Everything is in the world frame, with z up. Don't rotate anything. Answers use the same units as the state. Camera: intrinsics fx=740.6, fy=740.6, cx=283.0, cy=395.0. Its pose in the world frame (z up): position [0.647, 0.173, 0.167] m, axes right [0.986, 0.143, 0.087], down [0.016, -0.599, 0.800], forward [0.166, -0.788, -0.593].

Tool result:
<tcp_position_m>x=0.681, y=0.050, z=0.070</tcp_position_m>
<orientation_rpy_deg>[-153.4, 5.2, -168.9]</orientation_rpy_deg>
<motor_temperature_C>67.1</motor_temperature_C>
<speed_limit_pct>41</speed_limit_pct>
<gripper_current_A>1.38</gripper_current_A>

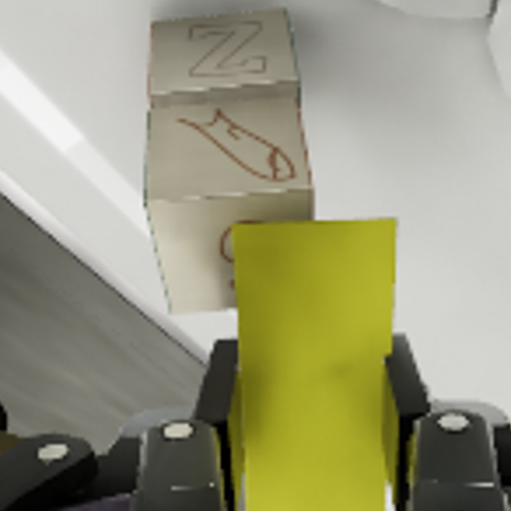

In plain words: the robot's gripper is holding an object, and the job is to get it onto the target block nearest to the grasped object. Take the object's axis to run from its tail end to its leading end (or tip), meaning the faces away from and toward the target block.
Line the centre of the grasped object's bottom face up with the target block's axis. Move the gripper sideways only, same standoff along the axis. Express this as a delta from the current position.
x=-0.017, y=0.017, z=0.000

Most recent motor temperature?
67.1 C
